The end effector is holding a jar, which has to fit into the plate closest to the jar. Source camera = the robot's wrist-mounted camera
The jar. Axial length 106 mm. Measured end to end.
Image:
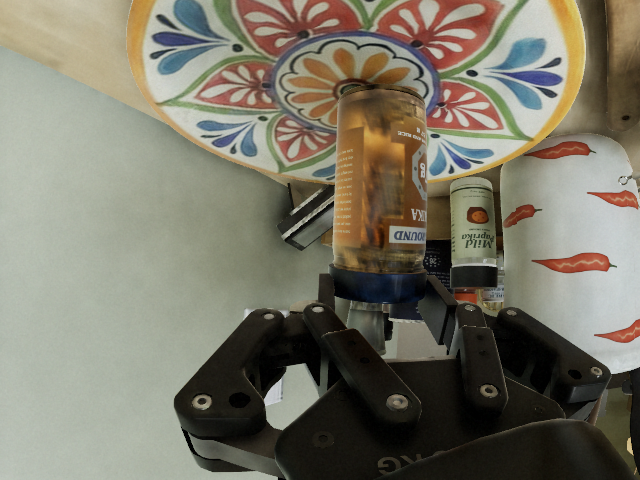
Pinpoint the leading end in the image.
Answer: (381, 101)
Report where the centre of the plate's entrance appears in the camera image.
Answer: (355, 101)
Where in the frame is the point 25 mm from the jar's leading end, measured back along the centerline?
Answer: (381, 143)
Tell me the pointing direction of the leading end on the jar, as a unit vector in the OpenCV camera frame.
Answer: [0.05, -1.00, -0.03]
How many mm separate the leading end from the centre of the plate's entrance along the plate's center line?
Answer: 6 mm
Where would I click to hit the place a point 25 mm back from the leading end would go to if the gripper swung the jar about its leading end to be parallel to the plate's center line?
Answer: (382, 139)
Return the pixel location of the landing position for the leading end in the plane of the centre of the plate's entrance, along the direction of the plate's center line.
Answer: (381, 93)
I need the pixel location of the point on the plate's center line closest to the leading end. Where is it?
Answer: (355, 109)
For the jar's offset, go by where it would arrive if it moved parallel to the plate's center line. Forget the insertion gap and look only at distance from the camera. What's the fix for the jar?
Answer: Move it away from the camera.
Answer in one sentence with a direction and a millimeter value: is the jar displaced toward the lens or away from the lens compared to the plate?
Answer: It is displaced 8 mm toward the lens.
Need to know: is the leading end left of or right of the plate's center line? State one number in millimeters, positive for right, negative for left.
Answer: 15
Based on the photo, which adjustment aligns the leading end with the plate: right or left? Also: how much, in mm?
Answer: 15 mm left
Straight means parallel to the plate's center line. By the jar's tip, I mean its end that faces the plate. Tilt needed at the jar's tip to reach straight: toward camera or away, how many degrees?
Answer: Away, 13°
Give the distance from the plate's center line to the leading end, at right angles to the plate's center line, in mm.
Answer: 18
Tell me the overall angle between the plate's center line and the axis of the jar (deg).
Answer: 13
